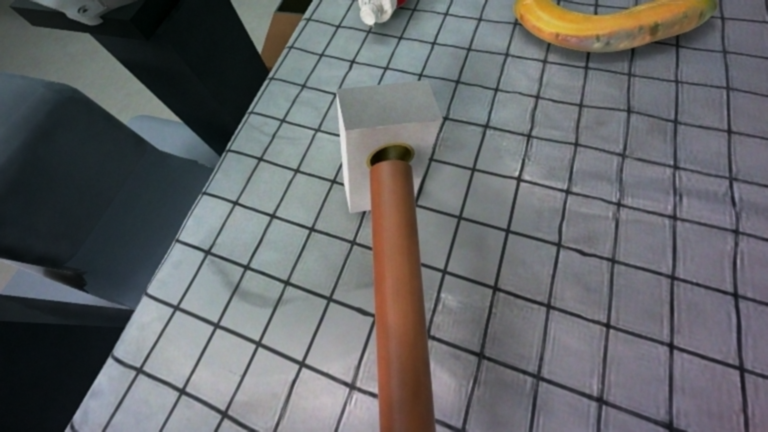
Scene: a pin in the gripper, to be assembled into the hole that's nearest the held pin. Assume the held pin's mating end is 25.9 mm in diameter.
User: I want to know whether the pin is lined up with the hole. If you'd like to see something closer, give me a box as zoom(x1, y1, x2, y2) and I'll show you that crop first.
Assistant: zoom(300, 130, 500, 330)
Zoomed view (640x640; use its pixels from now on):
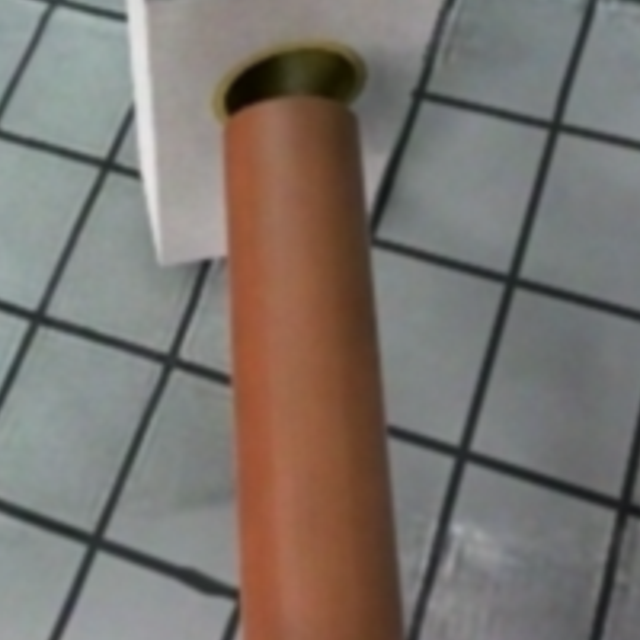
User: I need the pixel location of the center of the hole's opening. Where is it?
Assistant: [290, 92]
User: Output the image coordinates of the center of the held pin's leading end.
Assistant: [290, 126]
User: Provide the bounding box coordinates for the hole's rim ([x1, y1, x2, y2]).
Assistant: [223, 48, 356, 131]
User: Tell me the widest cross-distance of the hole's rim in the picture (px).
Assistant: 136 px
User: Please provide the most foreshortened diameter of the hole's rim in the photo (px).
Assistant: 76 px
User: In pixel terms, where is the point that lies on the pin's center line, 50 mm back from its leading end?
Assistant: [307, 386]
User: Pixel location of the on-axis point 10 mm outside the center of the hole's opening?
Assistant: [302, 134]
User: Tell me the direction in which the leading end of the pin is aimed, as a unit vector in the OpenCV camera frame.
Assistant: [-0.05, -0.95, 0.32]
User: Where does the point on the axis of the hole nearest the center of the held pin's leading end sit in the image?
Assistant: [301, 131]
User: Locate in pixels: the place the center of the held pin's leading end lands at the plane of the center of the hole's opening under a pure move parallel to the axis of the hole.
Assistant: [279, 86]
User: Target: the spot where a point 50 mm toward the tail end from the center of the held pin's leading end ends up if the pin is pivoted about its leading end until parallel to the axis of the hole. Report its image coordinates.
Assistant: [357, 373]
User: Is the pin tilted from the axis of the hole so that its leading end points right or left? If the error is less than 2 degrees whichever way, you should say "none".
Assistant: right
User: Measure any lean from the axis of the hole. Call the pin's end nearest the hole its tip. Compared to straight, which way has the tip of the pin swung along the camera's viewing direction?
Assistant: Toward the camera
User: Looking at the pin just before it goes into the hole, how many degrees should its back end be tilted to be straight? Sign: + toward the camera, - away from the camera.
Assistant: +4°
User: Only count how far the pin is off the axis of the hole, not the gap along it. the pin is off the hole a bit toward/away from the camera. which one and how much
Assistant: toward, 3.0 mm
